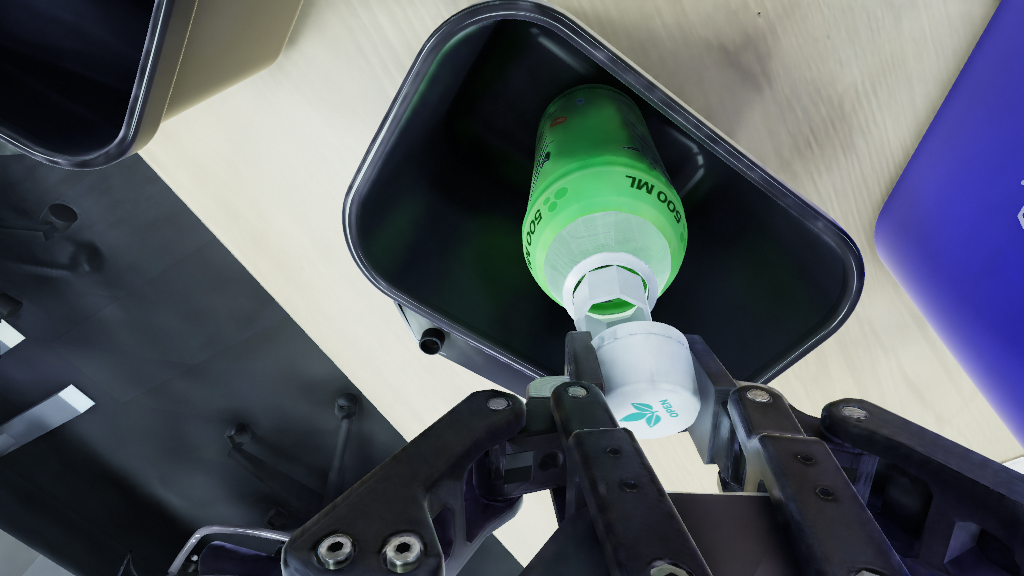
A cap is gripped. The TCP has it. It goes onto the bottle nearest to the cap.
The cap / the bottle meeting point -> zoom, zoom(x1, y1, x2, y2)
zoom(530, 250, 740, 460)
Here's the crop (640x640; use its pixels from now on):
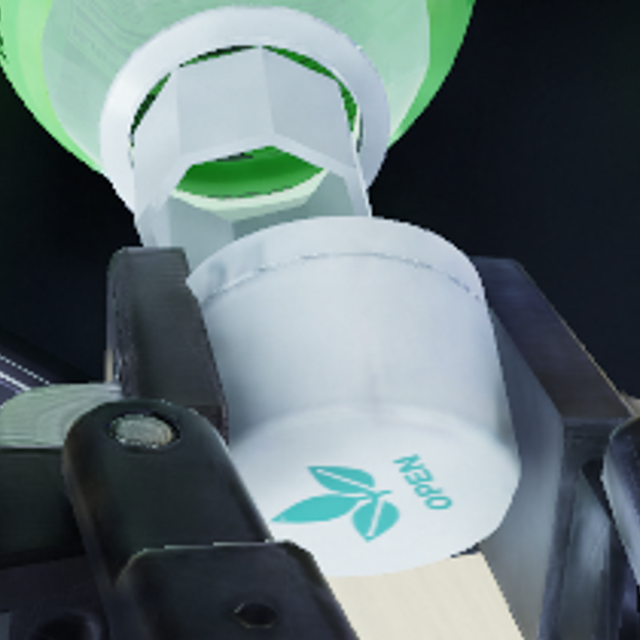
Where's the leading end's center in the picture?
(323, 310)
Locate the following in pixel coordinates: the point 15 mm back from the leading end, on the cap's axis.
(343, 445)
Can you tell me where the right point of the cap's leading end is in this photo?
(482, 293)
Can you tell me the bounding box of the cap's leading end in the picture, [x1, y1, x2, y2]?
[171, 214, 481, 395]
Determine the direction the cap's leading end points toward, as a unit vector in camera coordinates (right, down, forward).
[0.04, -0.73, 0.68]
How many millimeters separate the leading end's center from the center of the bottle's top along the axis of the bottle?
10.3 mm
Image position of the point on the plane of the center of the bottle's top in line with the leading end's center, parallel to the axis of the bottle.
(313, 247)
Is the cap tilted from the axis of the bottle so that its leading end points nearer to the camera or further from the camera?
Nearer
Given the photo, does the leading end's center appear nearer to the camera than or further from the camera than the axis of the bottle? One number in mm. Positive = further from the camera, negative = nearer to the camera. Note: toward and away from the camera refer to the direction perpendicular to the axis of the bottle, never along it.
2.6
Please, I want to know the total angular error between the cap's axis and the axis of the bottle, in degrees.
15
